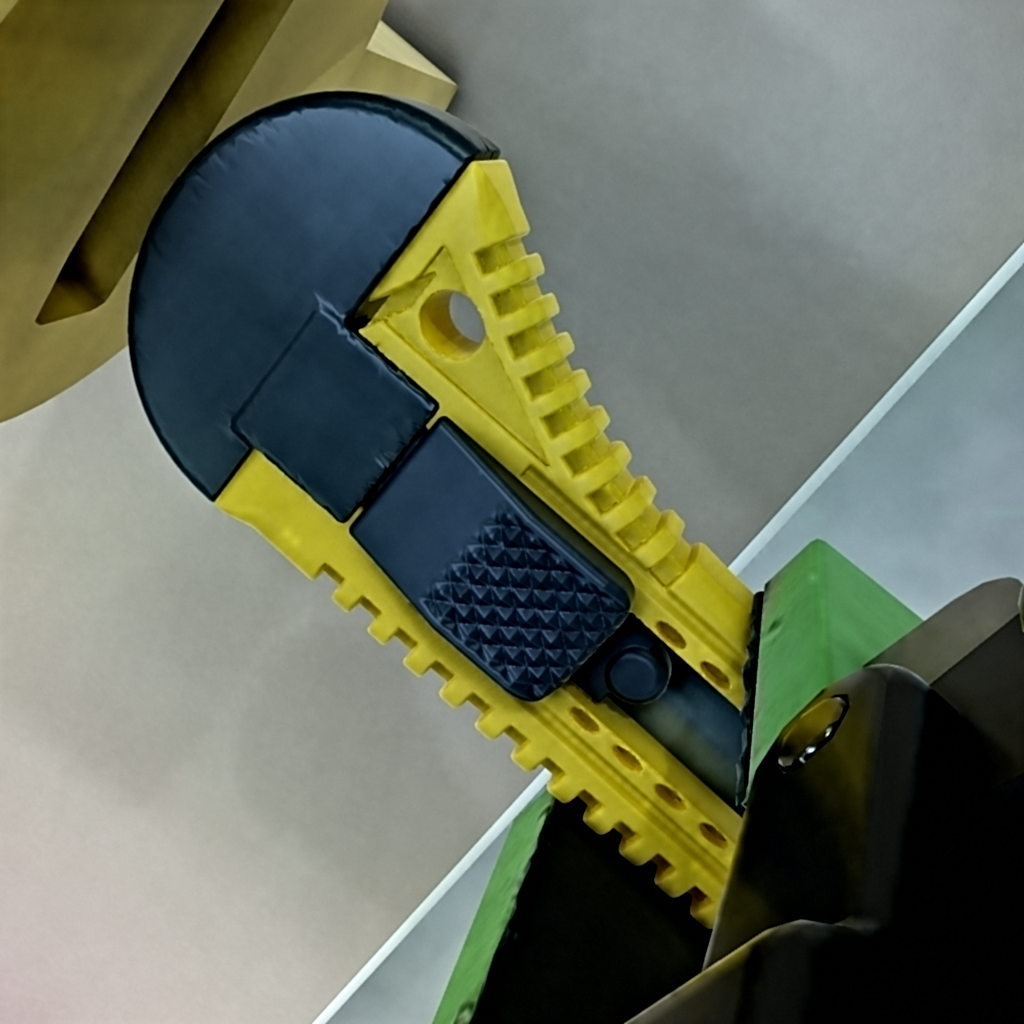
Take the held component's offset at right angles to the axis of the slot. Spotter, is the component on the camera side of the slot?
Yes
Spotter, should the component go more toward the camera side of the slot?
No
